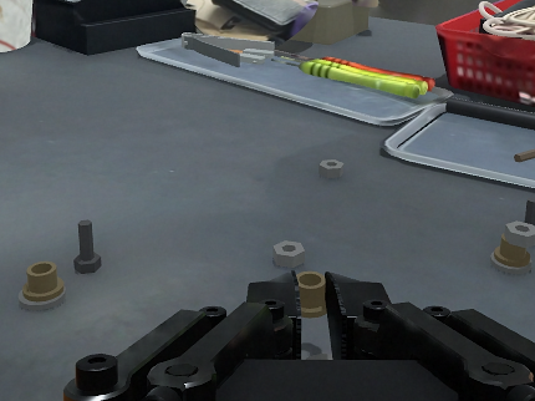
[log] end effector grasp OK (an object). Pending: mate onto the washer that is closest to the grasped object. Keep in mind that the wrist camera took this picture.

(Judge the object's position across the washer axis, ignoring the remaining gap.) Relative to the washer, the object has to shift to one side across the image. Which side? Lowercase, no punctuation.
right

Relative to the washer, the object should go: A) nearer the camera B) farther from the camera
A

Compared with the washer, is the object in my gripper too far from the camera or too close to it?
It's too far from the camera.

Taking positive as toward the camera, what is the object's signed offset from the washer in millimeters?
-10.4 mm
